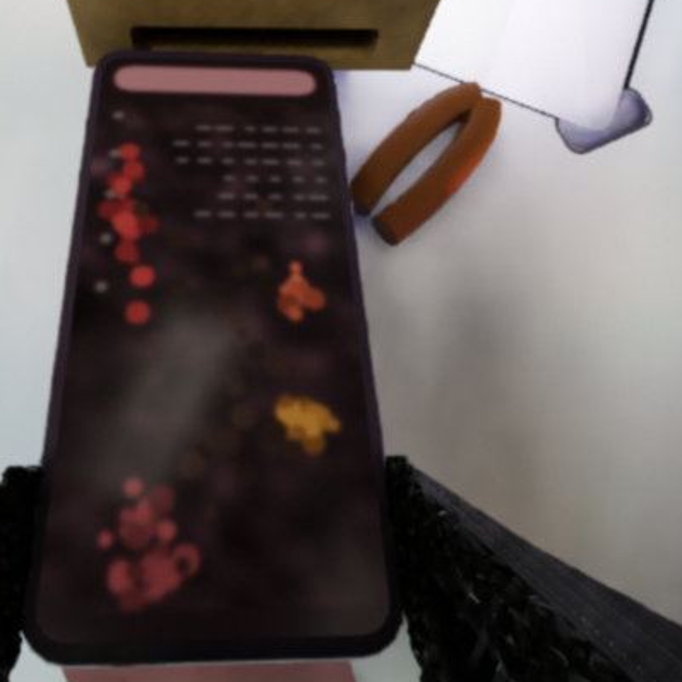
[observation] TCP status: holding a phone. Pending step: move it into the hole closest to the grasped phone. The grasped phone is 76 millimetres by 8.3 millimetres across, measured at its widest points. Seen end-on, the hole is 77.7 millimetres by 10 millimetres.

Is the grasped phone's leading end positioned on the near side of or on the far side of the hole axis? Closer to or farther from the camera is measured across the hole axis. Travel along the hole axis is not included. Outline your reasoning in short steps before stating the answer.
Leading end at [215, 61], hole at [254, 43]
Gap along the axis ≈ 2.4 mm
Pushed straight in, it lands at [215, 56]
Its miss has a component of 11.0 px to the far side
Scale that way ≈ 3.01 px/mm
Offset = 11.0 / 3.01 = 3.7 mm
=> far side
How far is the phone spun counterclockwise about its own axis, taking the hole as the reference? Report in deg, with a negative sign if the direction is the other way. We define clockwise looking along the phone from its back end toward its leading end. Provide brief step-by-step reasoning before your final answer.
Across its leading end, its midline runs from [113, 58] to [316, 64]
Matched to the hole, that would run from [113, 60] to [316, 63]
So it's rolled about 1° clockwise
=> -1
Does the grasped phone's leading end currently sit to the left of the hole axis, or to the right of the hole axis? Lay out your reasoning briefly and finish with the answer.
Leading end at [215, 61], hole at [254, 43]
Gap along the axis ≈ 2.4 mm
Pushed straight in, it lands at [215, 56]
Its miss has a component of 39.5 px left
Scale that way ≈ 3.11 px/mm
Offset = 39.5 / 3.11 = 12.7 mm
=> left
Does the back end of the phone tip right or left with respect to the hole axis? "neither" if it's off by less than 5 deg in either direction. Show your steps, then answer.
Leading end at [215, 61]
50 mm back along its center line: [215, 186]
If it were straight, that would be at [216, 186]
The difference has a component of 0.8 px left
At about 3.5 px/mm, that's 0.8 / 3.5 = 0.2 mm
Its back end leans asin(0.2 / 50) = 0° that way
=> neither
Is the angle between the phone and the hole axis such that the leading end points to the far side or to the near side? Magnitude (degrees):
0 deg
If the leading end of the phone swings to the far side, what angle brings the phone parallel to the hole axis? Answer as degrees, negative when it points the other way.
0
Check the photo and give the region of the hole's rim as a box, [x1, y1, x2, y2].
[131, 26, 378, 59]
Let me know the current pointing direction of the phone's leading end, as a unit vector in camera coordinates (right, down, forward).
[-0.01, -0.94, 0.35]
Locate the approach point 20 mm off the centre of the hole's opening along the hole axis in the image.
[257, 89]
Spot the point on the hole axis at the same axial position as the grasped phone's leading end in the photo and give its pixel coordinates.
[255, 48]
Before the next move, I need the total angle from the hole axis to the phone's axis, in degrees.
0
